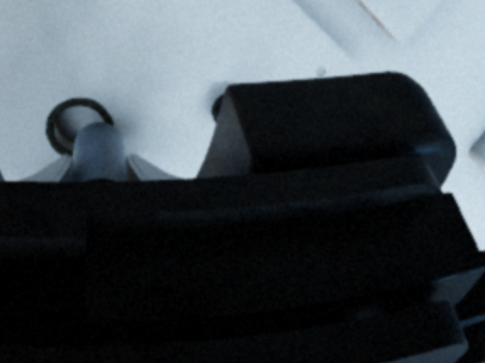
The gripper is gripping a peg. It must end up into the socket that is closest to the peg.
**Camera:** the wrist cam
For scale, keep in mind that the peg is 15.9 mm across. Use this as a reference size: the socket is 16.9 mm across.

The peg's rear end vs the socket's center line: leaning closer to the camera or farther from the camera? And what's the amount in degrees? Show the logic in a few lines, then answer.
If it were straight, the peg would be seen about 24° from end-on
It's seen about 19° from end-on
Its rear end leans 24 - 19 = 5° closer to the camera, so its leading end points farther from the camera
Answer: 5 degrees closer
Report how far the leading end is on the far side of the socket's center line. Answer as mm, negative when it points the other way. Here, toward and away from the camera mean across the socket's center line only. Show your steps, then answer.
Leading end at (99, 145), socket at (79, 130)
Gap along the axis ≈ 3.9 mm
Pushed straight in, it lands at (99, 140)
Its miss has a component of 9.4 px farther from the camera
Scale that way ≈ 2.78 px/mm
Offset = 9.4 / 2.78 = 3.4 mm
Answer: 3.4
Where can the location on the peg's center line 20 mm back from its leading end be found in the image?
(99, 166)
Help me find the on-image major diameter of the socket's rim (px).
53
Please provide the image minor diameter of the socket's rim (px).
47
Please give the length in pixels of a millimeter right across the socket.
3.1
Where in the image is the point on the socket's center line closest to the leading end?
(79, 134)
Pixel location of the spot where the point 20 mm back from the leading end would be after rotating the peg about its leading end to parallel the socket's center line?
(99, 173)
